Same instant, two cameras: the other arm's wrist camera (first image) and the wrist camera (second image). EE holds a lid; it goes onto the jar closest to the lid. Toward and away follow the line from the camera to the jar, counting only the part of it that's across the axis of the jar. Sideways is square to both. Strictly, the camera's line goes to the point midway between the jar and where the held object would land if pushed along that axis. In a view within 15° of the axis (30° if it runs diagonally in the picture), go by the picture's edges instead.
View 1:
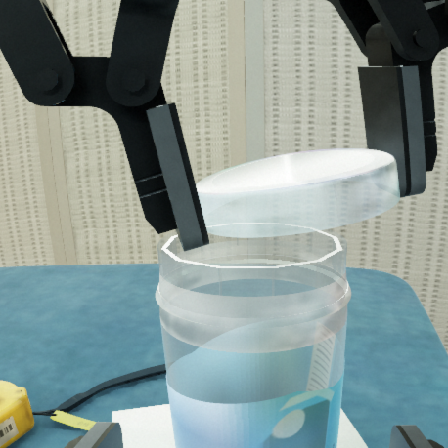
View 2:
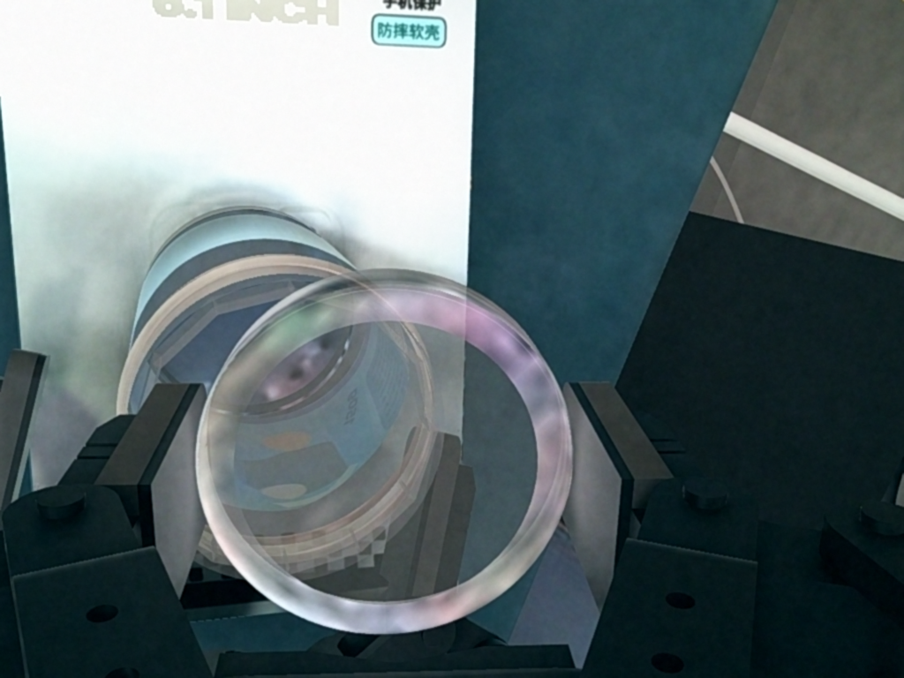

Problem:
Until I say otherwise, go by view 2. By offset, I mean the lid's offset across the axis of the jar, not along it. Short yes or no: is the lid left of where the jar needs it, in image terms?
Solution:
No
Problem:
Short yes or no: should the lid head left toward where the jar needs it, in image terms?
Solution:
Yes
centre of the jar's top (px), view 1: [251, 240]
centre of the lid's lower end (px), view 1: [299, 203]
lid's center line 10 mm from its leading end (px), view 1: [293, 169]
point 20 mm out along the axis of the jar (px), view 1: [250, 169]
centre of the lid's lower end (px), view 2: [386, 442]
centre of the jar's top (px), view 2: [290, 432]
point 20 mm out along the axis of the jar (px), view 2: [306, 478]
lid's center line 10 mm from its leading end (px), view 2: [388, 466]
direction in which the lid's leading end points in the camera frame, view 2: [-0.09, -0.25, 0.96]
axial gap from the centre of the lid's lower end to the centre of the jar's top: 9.7 mm
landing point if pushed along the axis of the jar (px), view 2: [374, 422]
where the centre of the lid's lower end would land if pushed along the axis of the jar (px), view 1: [298, 237]
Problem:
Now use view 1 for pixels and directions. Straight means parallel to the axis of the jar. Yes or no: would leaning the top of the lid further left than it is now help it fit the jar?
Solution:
no
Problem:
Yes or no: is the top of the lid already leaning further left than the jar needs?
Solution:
yes
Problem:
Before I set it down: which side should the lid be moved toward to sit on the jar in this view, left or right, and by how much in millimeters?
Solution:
Left, 13.2 millimeters
